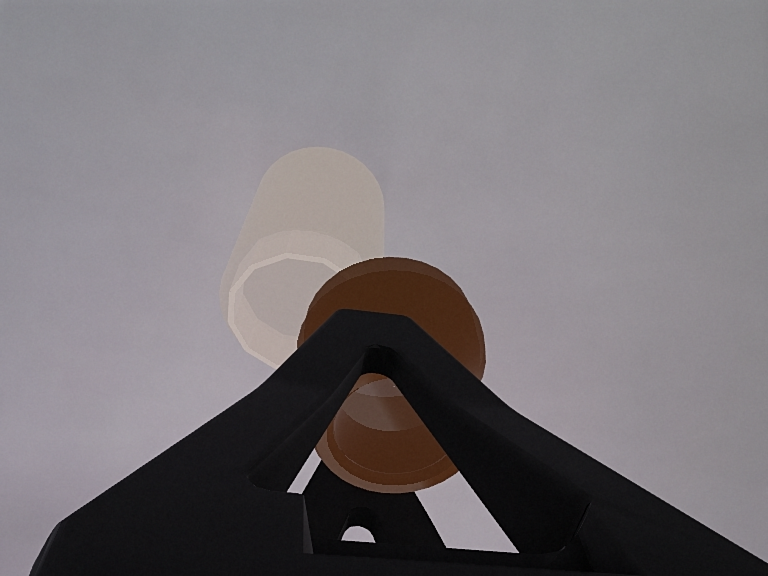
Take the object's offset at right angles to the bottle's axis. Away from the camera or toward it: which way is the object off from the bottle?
toward
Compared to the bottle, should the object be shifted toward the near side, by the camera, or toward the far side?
Toward the far side, 4.5 mm.
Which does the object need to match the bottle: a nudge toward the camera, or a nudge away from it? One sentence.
It needs a nudge away from the camera.
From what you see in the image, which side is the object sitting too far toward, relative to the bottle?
The right
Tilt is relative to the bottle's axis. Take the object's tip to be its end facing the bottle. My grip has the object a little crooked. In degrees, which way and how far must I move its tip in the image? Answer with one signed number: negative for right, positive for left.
-3°
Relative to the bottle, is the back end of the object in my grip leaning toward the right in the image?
Yes
